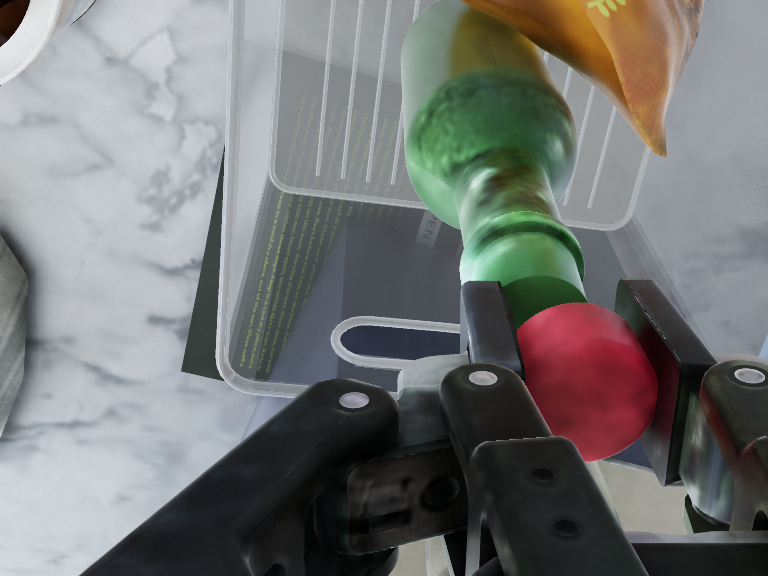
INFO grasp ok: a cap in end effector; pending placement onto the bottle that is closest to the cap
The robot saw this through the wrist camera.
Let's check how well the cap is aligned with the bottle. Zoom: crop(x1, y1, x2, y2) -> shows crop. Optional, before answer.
crop(370, 190, 650, 470)
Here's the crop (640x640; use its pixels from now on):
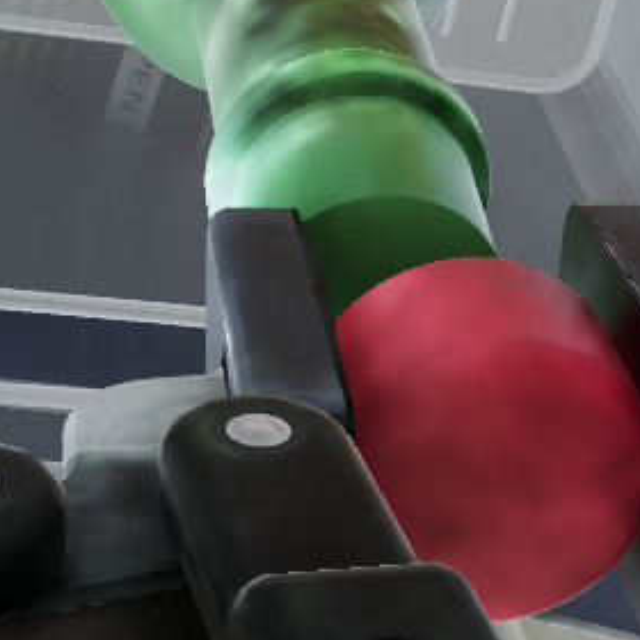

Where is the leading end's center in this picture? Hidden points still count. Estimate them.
(456, 394)

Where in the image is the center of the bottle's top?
(378, 305)

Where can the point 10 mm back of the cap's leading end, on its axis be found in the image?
(485, 466)

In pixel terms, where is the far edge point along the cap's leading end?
(491, 518)

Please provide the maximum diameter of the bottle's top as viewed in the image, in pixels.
255 px

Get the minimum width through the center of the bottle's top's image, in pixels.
209 px

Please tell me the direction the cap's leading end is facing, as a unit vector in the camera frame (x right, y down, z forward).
[-0.02, -0.44, 0.90]

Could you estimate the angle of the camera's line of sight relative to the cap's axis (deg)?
33°

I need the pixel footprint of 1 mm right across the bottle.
12.1

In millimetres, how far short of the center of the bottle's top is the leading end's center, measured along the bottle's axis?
16 mm

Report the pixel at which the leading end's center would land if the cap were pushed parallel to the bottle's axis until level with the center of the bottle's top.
(423, 283)

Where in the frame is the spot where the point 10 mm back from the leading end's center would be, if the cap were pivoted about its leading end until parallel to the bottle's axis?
(481, 474)

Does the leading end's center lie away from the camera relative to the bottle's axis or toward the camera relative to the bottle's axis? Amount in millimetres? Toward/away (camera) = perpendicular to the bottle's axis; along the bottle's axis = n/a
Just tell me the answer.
Toward, 1 mm

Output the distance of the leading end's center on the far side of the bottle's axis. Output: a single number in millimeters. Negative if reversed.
-1

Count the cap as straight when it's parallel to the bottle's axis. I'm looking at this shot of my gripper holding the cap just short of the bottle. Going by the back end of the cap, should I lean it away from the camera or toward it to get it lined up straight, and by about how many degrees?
Away from the camera, 4°

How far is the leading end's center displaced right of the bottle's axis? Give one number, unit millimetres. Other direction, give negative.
4

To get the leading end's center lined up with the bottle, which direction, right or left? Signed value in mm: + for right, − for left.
-4

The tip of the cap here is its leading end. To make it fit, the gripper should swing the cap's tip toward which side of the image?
Right

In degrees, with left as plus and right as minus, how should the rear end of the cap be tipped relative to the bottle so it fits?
+3°
